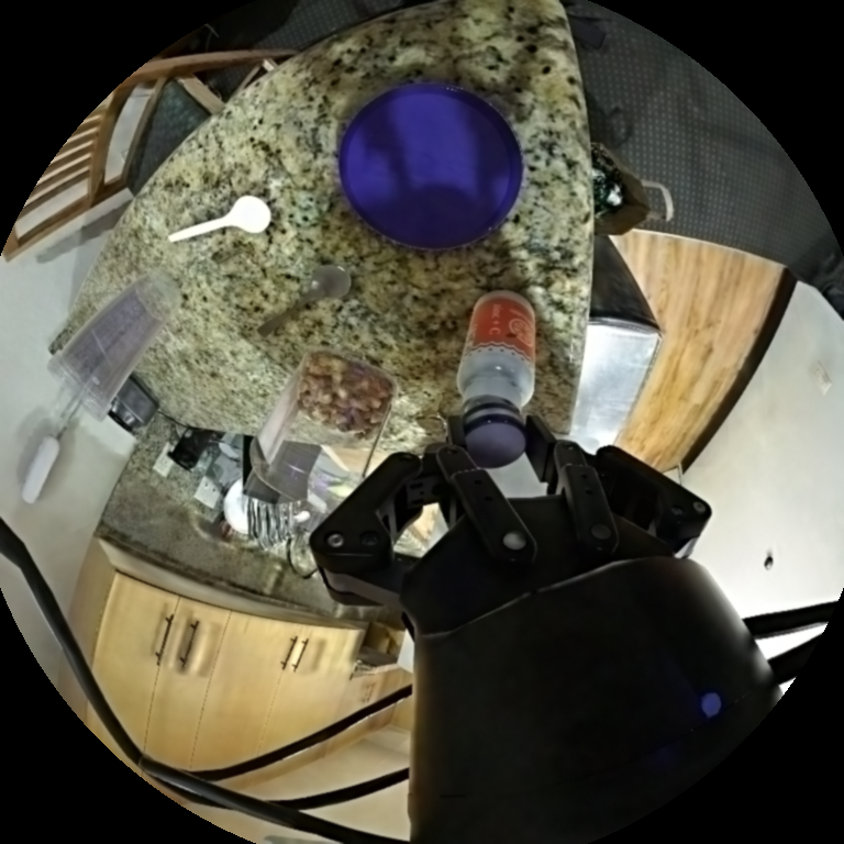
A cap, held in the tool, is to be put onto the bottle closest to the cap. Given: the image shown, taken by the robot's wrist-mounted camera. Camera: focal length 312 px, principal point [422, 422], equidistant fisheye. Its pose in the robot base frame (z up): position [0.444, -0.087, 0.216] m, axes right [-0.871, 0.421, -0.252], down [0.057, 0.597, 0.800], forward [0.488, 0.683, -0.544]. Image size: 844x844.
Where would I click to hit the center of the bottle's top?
[490, 415]

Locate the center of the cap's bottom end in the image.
[490, 428]

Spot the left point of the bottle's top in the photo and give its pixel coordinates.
[460, 410]

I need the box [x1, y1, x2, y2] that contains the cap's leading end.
[456, 402, 523, 452]

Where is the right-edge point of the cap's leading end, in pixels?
[523, 429]

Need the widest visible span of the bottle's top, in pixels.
61 px

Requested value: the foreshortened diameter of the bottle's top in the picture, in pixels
37 px

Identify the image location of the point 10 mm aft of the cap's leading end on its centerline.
[492, 441]

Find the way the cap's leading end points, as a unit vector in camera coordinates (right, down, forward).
[0.04, -0.67, 0.74]

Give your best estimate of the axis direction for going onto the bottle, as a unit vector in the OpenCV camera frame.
[0.25, -0.80, 0.54]

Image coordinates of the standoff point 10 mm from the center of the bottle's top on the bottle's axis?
[488, 428]

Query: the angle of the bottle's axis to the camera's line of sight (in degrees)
53 deg

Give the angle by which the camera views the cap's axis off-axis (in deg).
44 deg

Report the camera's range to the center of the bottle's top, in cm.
18.6 cm

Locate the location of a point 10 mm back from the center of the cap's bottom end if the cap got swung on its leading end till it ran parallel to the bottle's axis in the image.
[488, 443]

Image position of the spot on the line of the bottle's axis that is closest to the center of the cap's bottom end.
[488, 426]

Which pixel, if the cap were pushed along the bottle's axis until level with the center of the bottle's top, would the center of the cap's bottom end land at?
[492, 417]

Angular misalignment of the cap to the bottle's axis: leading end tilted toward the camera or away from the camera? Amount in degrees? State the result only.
Away, 13 deg

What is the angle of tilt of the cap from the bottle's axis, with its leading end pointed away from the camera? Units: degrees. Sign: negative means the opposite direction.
13

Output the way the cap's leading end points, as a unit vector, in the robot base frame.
[0.29, 0.13, -0.95]

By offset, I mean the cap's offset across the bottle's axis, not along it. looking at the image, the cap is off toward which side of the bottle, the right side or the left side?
the right side

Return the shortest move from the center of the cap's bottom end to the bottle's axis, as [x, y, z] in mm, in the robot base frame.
[0.3, -2.3, 0.0]

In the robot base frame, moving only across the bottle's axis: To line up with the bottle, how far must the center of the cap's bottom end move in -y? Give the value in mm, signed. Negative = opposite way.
2.3

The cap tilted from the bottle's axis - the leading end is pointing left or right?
Left

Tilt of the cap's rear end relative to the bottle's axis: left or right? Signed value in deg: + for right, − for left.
13

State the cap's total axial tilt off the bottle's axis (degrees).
18 deg

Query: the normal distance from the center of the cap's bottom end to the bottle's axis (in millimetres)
2.3 mm
